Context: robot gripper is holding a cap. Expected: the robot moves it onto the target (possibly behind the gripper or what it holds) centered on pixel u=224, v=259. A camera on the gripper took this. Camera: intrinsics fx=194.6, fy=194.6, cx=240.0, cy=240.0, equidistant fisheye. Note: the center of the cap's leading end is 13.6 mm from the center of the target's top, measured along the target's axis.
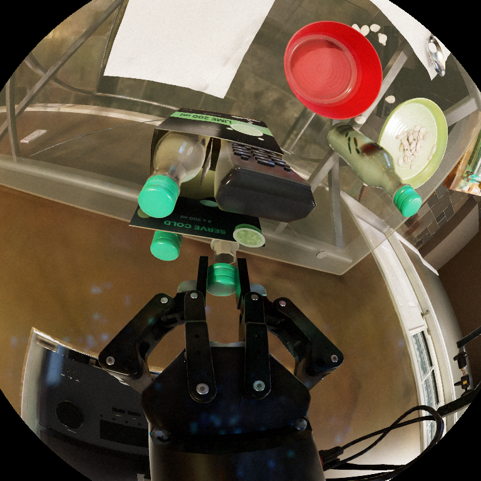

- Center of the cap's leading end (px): (221, 271)
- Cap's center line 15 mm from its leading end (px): (221, 287)
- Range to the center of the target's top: 16.8 cm
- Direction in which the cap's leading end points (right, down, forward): [-0.06, -0.73, 0.68]
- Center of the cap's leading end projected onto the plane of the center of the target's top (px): (221, 258)
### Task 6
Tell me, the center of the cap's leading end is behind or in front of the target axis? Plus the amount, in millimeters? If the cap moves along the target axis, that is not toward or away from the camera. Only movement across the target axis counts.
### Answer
In front, 1 mm
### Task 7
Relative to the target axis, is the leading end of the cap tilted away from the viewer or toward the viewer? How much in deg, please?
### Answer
Away, 2°
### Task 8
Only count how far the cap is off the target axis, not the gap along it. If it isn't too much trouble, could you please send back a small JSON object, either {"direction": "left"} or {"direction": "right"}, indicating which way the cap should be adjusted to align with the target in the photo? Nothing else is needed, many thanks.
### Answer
{"direction": "right"}
